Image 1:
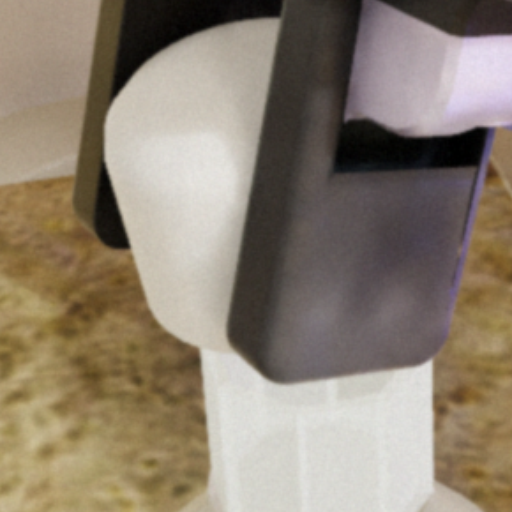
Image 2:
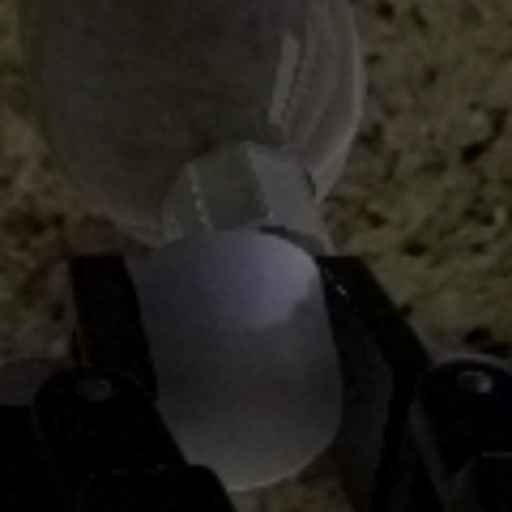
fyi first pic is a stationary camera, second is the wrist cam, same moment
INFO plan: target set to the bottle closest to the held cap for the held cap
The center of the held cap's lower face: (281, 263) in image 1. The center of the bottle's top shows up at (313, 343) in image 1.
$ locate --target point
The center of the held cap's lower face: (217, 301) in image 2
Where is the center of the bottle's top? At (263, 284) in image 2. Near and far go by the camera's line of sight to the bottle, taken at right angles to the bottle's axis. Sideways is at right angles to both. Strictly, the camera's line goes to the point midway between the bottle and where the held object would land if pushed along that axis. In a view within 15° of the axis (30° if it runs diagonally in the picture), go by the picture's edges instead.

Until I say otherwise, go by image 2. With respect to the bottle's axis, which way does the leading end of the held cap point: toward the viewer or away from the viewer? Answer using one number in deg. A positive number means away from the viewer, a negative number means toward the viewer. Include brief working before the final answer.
Leading end at (217, 301)
20 mm back along its center line: (237, 426)
If it were straight, that would be at (244, 408)
The difference has a component of 16.3 px away from the viewer
At about 5.55 px/mm, that's 16.3 / 5.55 = 2.9 mm
Its back end leans asin(2.9 / 20) = 8° that way, so its leading end points toward the viewer
Answer: -8
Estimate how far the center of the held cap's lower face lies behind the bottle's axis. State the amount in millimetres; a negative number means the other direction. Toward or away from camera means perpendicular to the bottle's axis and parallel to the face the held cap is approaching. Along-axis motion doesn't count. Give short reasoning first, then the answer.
Image 2: leading end at (217, 301), bottle at (263, 284)
Image 1: leading end at (281, 263), bottle at (313, 343)
Let g be the gap along the axis, d the offset away from image 2's camera, and s the offset to the right in image 2
s ≈ -6.6 mm
In image 2 it looks 0.4 mm out along the axis: 0.67 g + 0.75 d + 0.02 s = 0.4
In image 1 it looks 8.3 mm out along the axis: 0.81 g - 0.46 d - 0.37 s = 8.3
Solving: g = 5.1 mm, d = -3.8 mm
Answer: -3.8
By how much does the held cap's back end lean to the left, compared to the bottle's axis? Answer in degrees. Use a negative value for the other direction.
4
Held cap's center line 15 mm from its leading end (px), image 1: (250, 144)
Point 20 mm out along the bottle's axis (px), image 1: (304, 171)
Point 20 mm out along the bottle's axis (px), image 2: (294, 385)
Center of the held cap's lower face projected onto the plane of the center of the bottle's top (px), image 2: (211, 277)
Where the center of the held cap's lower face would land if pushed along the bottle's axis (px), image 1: (283, 304)
